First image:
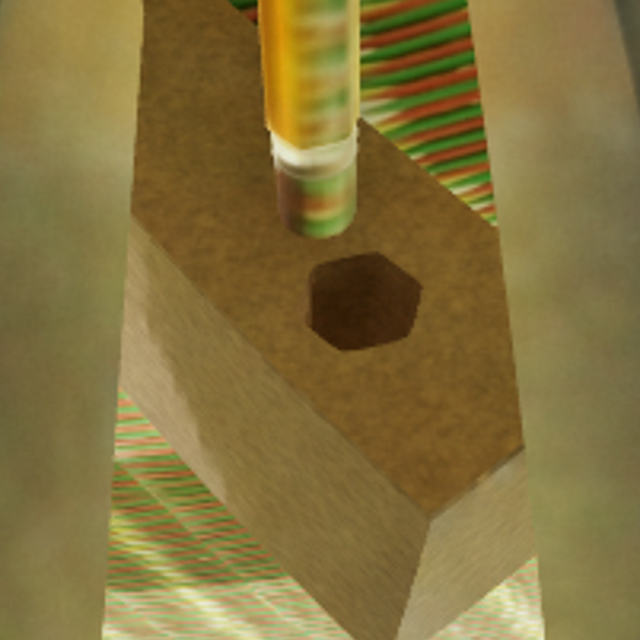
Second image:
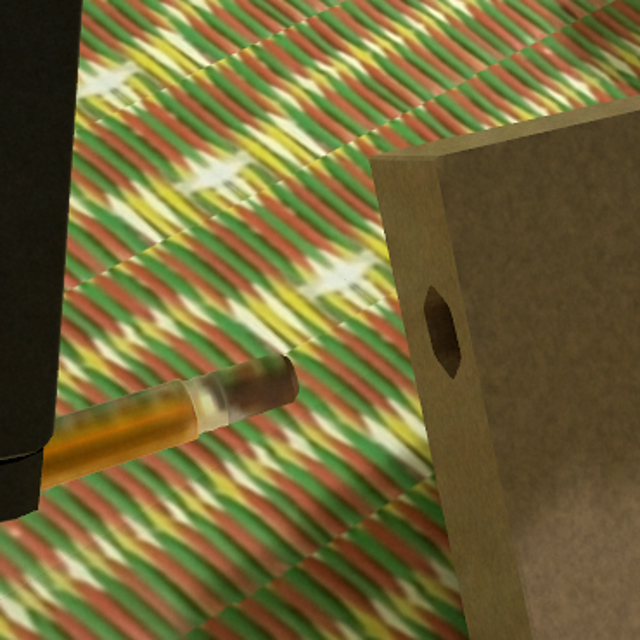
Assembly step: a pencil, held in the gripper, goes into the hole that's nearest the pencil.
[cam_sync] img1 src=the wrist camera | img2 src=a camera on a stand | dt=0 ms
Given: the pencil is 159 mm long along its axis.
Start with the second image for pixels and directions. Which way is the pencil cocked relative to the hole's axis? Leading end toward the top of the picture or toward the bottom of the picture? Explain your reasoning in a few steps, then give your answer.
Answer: Leading end at x=291, y=375
20 mm back along its center line: x=143, y=423
If it were straight, that would be at x=140, y=414
The difference has a component of 9.0 px toward the bottom of the picture
At about 7.98 px/mm, that's 9.0 / 7.98 = 1.1 mm
Its tail end leans asin(1.1 / 20) = 3° that way, so its leading end points toward the top of the picture
=> up
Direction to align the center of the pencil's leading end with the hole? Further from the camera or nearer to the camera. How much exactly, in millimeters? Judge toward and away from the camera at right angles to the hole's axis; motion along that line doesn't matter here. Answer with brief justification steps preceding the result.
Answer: The second image: leading end at x=291, y=375, hole at x=442, y=332
The first image: leading end at x=317, y=216, hole at x=360, y=301
Let g be the gap along the axis, d the offset away from the second image's camera, and s the offset downward in the second image
s ≈ 0.5 mm
In the second image it looks 20.1 mm out along the axis: 0.96 g + 0.29 d = 20.1
In the first image it looks -4.6 mm across the axis (right is positive): 0.56 d - 0.83 s = -4.6
Solving: g = 23.2 mm, d = -7.5 mm
=> further, 7.5 mm
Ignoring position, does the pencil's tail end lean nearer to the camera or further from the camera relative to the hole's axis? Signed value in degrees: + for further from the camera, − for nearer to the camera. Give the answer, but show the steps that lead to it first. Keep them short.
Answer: Leading end at x=291, y=375
20 mm back along its center line: x=143, y=423
If it were straight, that would be at x=140, y=414
The difference has a component of 0.5 px nearer to the camera
At about 1.07 px/mm, that's 0.5 / 1.07 = 0.5 mm
Its tail end leans asin(0.5 / 20) = 1° that way, so its leading end points further from the camera
=> -1
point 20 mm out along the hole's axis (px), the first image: x=372, y=191
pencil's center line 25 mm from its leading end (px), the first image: x=310, y=26
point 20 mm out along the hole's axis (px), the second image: x=302, y=368
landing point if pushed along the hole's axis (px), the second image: x=459, y=331
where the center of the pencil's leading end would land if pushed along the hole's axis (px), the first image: x=308, y=343
